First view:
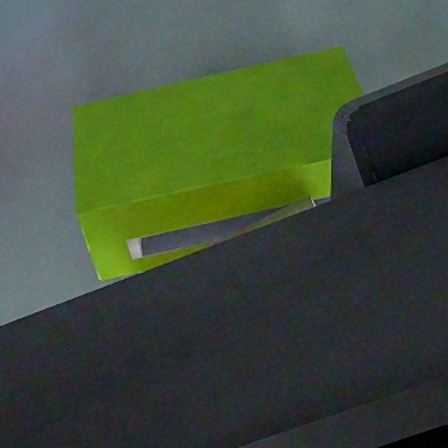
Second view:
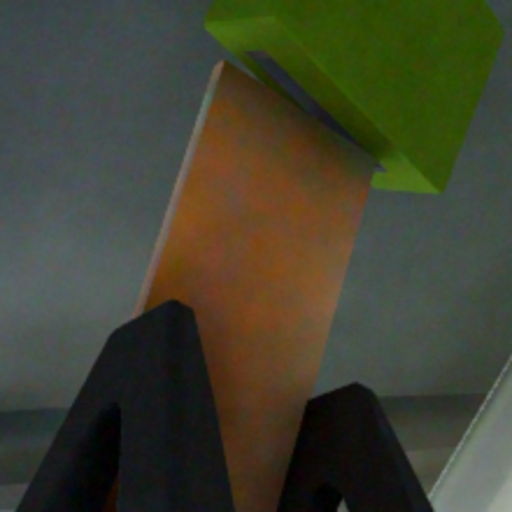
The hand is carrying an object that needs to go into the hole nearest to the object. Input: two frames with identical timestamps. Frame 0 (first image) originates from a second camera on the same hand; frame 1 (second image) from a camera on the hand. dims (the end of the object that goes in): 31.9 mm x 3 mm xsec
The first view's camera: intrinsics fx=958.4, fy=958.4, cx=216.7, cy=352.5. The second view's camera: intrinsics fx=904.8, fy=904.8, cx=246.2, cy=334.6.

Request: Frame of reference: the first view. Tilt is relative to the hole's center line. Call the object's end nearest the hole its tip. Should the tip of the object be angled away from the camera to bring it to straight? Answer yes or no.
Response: no

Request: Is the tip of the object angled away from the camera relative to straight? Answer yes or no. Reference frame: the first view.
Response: yes

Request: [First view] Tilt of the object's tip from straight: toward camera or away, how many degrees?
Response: Away, 7.6°

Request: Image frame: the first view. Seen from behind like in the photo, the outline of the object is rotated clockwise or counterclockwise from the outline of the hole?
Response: counterclockwise

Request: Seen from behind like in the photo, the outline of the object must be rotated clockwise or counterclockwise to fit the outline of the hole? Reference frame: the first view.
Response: clockwise

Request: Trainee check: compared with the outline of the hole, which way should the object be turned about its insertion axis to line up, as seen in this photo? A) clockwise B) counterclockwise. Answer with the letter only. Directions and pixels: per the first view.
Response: A

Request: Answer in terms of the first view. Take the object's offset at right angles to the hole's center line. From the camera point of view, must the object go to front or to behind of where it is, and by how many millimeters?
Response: To front, 2.6 mm

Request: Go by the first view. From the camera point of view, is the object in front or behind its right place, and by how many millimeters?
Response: Behind, 2.6 mm

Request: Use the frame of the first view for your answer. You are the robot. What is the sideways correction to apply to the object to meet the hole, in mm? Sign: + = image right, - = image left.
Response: +2.4 mm

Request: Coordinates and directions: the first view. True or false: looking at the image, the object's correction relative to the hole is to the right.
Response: True
